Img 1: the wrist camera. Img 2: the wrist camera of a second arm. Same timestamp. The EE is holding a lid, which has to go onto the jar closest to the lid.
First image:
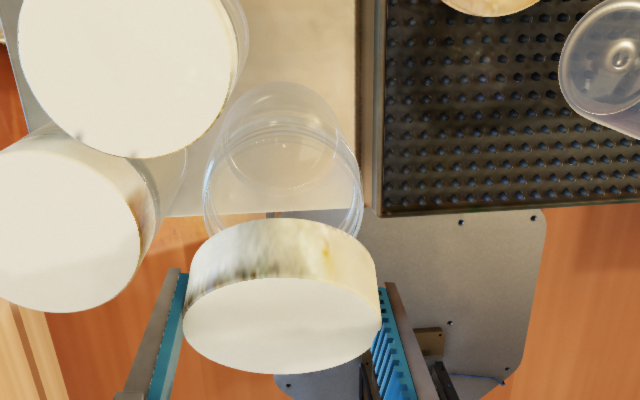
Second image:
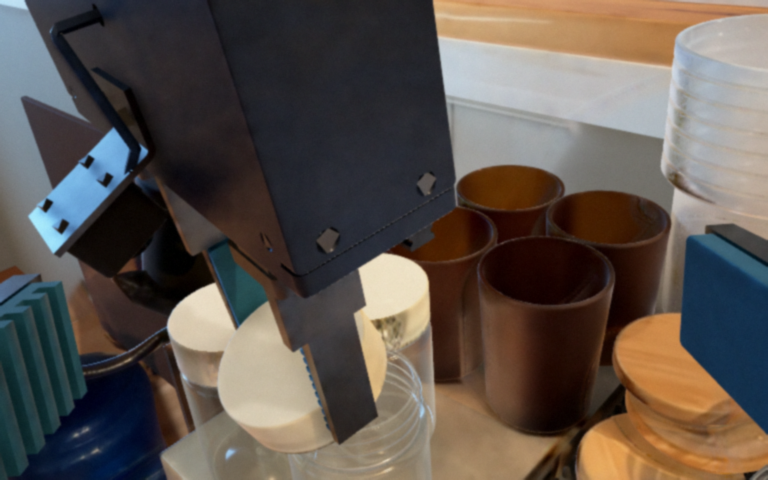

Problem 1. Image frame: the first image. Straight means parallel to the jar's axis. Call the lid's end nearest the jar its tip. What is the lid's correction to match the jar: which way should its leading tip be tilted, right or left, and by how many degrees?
Left, 3 degrees
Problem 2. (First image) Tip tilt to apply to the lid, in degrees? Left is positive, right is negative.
+3°
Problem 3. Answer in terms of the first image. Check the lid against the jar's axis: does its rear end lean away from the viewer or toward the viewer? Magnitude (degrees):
Away, 24°
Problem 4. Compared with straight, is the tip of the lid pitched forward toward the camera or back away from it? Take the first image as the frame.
The tip is pitched forward toward the camera.
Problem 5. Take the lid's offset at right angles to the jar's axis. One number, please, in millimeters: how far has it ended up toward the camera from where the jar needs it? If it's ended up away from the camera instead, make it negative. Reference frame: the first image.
-17 mm
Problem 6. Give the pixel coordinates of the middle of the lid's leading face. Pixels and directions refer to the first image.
(283, 277)
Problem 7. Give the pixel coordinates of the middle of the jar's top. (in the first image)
(284, 214)
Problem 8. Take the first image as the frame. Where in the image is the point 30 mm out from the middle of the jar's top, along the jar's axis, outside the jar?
(285, 256)
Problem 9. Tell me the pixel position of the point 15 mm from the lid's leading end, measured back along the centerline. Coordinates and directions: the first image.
(282, 317)
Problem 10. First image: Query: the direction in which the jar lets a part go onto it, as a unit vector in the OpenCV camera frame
[-0.08, -0.39, 0.92]
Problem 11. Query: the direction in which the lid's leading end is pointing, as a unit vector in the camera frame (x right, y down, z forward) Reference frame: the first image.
[-0.03, -0.73, 0.68]
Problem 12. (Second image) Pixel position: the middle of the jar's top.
(351, 383)
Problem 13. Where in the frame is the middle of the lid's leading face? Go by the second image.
(314, 378)
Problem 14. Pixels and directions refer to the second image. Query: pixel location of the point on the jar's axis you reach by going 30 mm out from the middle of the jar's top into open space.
(343, 325)
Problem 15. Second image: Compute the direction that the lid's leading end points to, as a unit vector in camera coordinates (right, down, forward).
[0.38, 0.64, 0.66]
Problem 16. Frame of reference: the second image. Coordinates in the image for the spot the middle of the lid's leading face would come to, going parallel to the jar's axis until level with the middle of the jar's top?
(318, 405)
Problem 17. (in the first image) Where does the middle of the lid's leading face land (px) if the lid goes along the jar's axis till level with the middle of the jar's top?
(283, 256)
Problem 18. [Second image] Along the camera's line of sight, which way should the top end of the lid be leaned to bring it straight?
Away from the camera
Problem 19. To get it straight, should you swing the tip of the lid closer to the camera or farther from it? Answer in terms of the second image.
closer
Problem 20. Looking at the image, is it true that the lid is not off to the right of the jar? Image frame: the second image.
Yes
